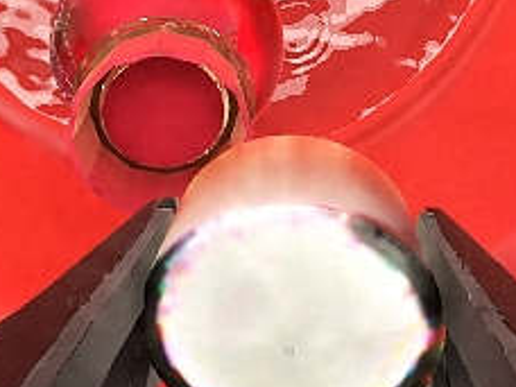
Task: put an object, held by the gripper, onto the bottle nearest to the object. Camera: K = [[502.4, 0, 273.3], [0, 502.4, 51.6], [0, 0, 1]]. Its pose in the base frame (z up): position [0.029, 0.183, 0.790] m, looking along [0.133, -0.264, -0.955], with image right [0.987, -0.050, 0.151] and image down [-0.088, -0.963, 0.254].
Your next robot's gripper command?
Swing the object's rear end 12.1 deg right and 2.1 deg toward the camera, pivoting on its leading end. Shift the object 24 mm left and 15 mm toward the camera. Then slide it straight on.
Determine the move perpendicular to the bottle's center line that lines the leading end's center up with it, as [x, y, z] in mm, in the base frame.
[-24.6, 14.7, 0.0]
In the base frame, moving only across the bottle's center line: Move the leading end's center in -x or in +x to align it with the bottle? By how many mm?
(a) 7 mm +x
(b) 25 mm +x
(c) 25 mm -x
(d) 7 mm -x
c
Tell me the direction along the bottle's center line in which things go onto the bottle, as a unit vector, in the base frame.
[0.00, 0.00, -1.00]
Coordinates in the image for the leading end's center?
(292, 239)
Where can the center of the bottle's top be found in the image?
(161, 137)
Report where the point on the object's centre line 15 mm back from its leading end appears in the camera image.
(290, 299)
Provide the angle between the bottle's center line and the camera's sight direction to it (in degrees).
24.4
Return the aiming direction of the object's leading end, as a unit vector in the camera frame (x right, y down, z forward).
[0.06, -0.30, 0.95]
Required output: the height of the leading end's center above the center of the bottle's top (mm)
21
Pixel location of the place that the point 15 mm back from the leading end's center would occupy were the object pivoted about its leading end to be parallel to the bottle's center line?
(309, 294)
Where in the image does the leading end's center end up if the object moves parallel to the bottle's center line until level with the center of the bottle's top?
(275, 183)
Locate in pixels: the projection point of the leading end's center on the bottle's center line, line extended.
(154, 187)
